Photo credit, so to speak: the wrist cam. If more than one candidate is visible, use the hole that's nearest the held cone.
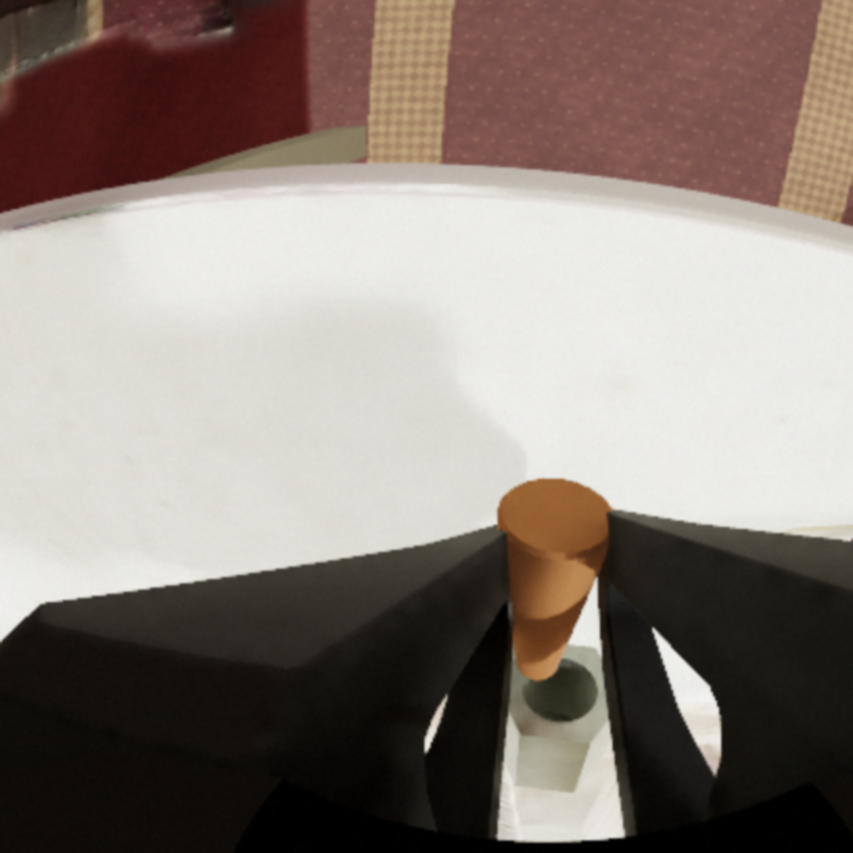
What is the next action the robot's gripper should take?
Move the held cone 5.2 mm right. Then guide it straight in.

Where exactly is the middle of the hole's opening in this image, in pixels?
(559, 688)

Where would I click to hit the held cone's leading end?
(536, 666)

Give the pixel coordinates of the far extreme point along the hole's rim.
(564, 658)

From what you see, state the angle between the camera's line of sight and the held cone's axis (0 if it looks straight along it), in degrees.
33°

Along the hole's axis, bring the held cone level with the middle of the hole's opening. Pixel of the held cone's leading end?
(534, 683)

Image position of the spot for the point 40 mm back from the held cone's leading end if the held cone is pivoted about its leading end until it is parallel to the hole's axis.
(556, 512)
